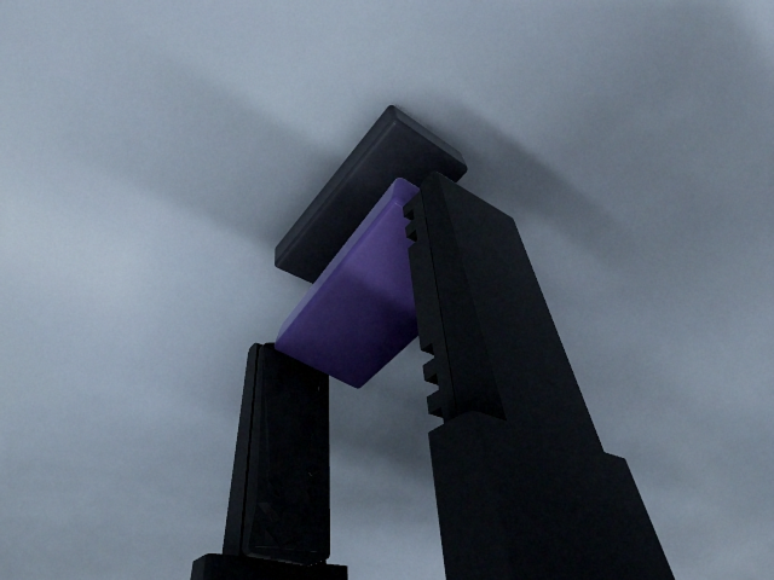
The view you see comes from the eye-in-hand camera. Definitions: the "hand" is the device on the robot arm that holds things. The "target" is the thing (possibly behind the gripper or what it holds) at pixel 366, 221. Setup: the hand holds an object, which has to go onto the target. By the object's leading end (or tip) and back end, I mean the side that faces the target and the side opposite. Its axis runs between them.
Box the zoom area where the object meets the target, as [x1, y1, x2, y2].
[200, 0, 580, 380]
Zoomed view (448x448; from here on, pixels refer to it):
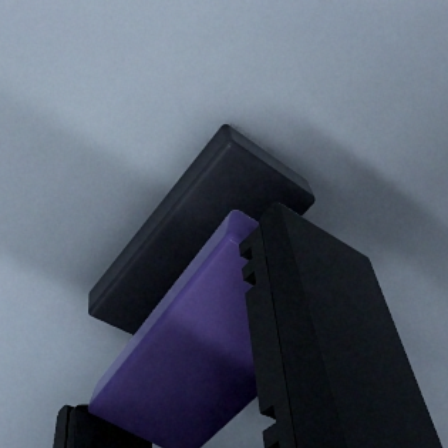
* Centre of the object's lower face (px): x=210, y=336
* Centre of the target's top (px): x=196, y=261
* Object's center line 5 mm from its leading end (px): x=206, y=359
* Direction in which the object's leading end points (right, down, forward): [0.12, -0.68, 0.72]
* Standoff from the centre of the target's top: 21 mm
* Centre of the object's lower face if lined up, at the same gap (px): x=209, y=344
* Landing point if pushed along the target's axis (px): x=197, y=253
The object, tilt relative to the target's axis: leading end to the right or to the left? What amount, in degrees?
Right, 13.8 deg
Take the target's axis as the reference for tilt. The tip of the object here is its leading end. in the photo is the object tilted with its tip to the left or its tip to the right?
right
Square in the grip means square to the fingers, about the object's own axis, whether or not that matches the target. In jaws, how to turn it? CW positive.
+5.9°
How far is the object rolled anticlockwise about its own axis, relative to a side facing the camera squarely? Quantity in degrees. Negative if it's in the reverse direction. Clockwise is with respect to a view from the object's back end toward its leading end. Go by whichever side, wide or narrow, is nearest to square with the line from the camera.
-23.9
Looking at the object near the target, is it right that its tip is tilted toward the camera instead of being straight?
No
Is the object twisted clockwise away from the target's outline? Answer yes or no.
No
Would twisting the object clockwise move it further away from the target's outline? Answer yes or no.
No
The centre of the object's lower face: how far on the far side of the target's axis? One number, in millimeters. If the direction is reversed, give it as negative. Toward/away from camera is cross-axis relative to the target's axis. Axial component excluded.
-2
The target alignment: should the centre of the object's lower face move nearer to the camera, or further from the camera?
Further
